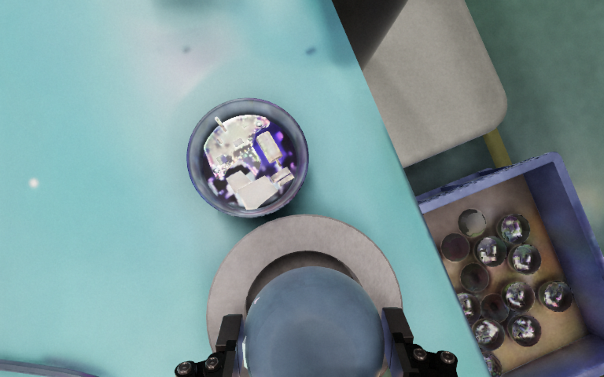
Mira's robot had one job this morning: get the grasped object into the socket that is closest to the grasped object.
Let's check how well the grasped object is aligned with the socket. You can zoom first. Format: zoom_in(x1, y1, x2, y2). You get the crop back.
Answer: zoom_in(180, 107, 450, 377)
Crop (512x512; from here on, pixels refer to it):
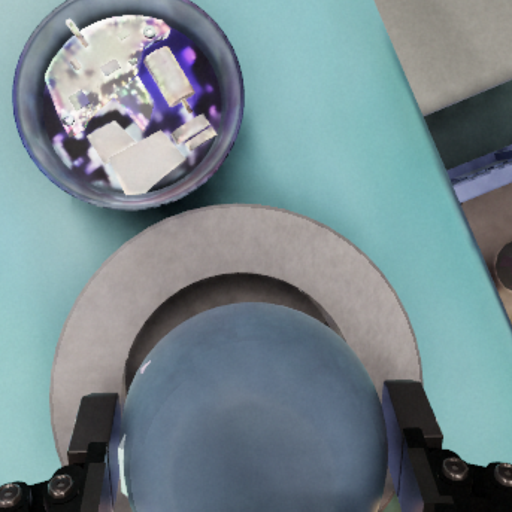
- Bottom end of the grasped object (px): [252, 434]
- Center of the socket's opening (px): [240, 391]
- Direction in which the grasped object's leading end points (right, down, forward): [-0.01, 0.07, 1.00]

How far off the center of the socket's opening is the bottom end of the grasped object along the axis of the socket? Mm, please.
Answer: Unclear when looking along the axis: about 16 to 39 mm. A look from the side would settle it.
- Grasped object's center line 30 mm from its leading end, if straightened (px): [268, 478]
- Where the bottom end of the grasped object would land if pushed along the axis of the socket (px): [241, 406]

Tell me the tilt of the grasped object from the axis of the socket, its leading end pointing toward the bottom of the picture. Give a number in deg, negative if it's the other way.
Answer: -1

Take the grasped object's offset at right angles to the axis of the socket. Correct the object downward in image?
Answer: No

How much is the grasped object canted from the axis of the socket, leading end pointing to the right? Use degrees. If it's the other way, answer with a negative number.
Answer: 4
